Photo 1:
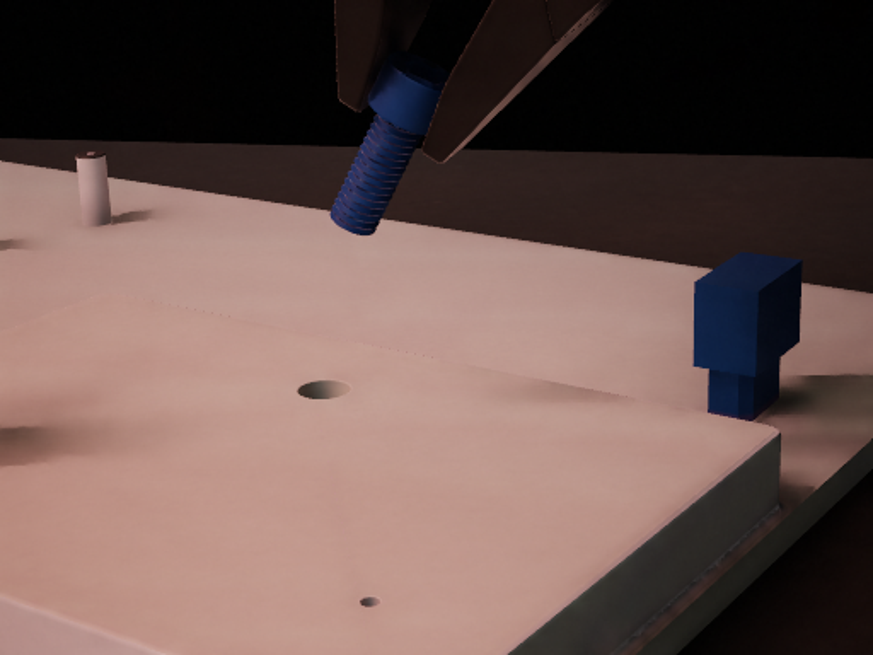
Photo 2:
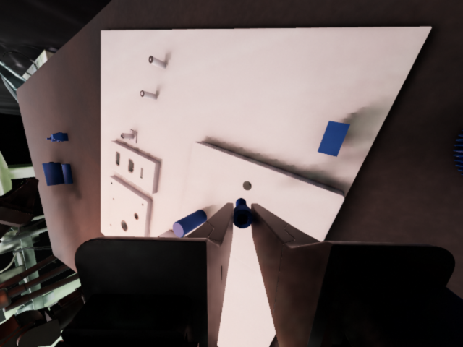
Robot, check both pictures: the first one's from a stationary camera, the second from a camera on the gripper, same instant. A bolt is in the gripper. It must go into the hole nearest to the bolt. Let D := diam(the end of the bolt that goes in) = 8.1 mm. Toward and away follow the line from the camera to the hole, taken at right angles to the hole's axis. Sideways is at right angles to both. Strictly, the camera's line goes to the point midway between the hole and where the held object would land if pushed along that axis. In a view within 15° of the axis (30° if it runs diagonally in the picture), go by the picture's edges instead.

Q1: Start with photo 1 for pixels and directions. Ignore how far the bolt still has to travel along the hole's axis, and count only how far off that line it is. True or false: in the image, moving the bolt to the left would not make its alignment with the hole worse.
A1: True

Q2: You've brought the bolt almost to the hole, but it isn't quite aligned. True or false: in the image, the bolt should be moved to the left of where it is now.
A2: True

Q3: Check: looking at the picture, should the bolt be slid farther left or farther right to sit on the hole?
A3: Farther left

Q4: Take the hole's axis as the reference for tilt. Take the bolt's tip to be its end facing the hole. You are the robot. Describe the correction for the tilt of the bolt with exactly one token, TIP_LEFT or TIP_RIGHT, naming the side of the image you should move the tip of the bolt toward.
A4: TIP_RIGHT

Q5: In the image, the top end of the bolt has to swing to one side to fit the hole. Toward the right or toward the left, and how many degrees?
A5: Toward the left, 25.8°

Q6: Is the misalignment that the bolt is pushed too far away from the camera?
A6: No

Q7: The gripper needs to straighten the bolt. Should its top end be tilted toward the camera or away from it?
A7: away

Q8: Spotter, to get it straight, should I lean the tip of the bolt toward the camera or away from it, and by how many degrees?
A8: Toward the camera, 11.5°
